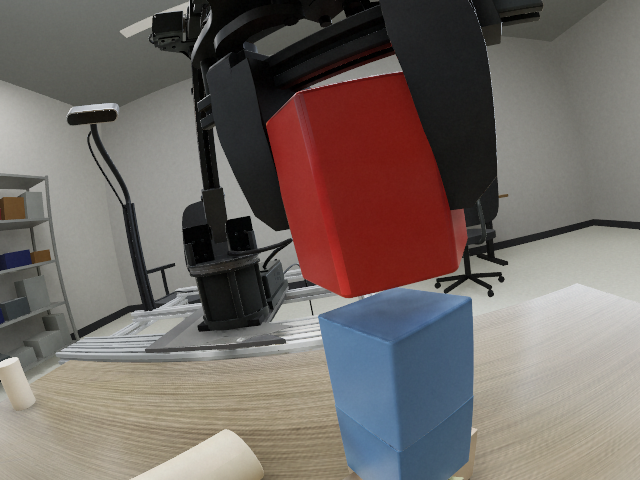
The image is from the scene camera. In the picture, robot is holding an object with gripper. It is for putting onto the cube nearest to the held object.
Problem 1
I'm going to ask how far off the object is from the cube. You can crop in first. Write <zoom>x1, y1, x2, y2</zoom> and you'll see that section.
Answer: <zoom>170, 80, 510, 420</zoom>
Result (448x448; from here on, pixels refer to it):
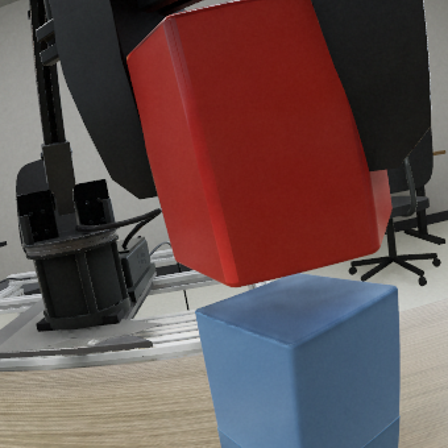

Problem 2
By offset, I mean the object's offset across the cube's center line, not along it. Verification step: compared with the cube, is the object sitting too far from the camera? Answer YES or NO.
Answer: YES

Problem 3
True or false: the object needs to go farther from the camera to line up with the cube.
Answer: False

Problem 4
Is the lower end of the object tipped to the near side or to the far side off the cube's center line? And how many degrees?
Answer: 7 deg to the far side

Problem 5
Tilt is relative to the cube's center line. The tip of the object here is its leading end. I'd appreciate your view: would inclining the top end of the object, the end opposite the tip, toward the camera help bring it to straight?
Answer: No
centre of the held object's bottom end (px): (286, 237)
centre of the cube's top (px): (293, 298)
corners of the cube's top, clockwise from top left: (191, 308), (295, 269), (400, 283), (290, 347)
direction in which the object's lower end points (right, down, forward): [0.24, 0.95, 0.19]

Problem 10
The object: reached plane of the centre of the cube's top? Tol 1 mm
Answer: no
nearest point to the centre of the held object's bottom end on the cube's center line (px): (285, 239)
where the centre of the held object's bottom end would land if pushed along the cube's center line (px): (294, 295)
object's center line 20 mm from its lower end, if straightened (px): (268, 135)
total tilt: 7 deg
